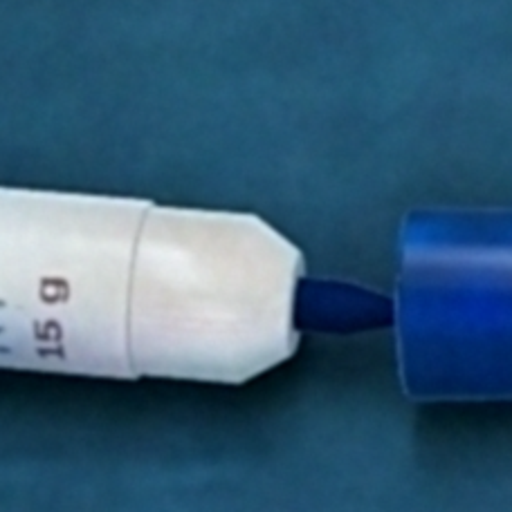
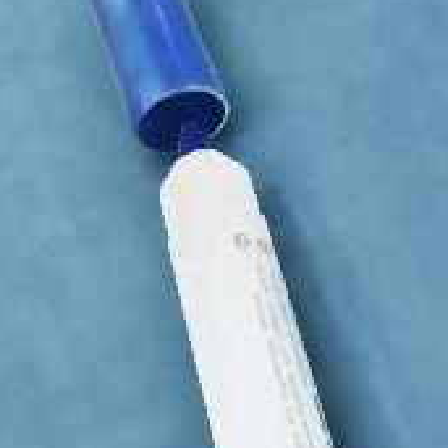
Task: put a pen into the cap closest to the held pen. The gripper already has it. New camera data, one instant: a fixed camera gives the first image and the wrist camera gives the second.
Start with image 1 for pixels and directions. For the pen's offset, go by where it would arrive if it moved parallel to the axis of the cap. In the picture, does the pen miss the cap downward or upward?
It misses downward in the picture.
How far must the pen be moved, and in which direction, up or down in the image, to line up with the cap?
0.7 mm up
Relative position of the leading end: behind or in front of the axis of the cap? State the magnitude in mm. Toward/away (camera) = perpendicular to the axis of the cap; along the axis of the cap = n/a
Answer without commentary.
In front, 0.3 mm
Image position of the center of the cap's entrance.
[409, 303]
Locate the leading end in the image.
[397, 312]
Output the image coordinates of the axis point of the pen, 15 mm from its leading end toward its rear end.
[208, 295]
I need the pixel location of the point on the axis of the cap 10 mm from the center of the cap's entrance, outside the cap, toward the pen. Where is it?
[283, 304]
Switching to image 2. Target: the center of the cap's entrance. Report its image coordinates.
[181, 122]
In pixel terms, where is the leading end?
[187, 125]
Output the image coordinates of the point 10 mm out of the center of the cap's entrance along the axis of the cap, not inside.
[201, 175]
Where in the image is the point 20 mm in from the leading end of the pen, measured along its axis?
[217, 234]
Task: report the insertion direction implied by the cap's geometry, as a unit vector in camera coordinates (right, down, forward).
[-0.29, -0.85, 0.44]
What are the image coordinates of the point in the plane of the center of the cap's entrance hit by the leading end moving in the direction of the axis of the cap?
[186, 120]
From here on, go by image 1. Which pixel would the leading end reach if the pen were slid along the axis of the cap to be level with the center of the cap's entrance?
[408, 312]
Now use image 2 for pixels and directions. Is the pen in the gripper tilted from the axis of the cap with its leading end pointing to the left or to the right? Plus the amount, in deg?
Right, 4 deg
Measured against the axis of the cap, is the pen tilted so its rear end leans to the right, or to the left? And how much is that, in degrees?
Left, 4 deg
